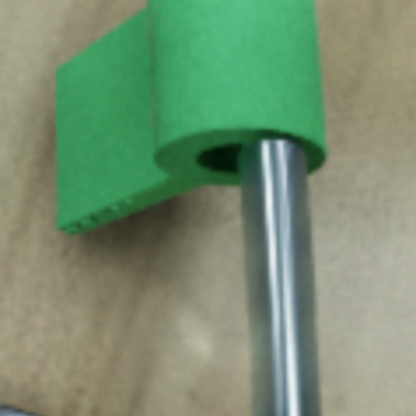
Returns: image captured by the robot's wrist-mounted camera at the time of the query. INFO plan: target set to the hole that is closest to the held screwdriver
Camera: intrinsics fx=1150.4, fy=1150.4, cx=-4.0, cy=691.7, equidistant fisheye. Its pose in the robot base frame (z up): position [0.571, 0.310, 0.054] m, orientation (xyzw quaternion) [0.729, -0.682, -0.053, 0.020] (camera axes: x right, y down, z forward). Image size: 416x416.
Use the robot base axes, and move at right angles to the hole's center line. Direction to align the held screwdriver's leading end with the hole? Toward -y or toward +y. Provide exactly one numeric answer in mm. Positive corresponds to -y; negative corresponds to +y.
-3.9
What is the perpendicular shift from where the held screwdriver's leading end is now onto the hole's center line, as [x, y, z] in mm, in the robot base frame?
[-0.3, 3.9, -7.4]
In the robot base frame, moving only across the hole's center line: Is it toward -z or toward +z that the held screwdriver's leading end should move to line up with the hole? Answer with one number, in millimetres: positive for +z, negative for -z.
-7.4
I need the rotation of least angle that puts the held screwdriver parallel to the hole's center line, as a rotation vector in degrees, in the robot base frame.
[0, -7, 0]
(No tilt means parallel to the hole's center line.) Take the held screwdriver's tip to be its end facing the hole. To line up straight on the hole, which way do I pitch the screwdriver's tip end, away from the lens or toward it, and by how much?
Toward the lens, 7°
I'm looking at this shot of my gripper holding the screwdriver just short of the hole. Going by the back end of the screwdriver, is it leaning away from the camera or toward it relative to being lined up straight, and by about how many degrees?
Toward the camera, 7°
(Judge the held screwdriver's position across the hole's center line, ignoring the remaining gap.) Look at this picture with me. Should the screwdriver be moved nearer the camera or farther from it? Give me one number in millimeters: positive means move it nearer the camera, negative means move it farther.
-6.6 mm
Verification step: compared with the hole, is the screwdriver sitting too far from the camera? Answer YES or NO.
NO
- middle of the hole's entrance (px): x=240, y=159
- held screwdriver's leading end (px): x=271, y=153
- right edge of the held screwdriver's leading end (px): x=305, y=152
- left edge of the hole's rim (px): x=196, y=160
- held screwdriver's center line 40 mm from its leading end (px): x=286, y=389
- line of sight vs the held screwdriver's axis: 62°
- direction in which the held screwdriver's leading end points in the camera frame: [0.00, -1.00, 0.02]
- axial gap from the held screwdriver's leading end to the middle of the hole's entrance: 1.6 mm
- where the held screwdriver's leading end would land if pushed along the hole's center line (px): x=271, y=144
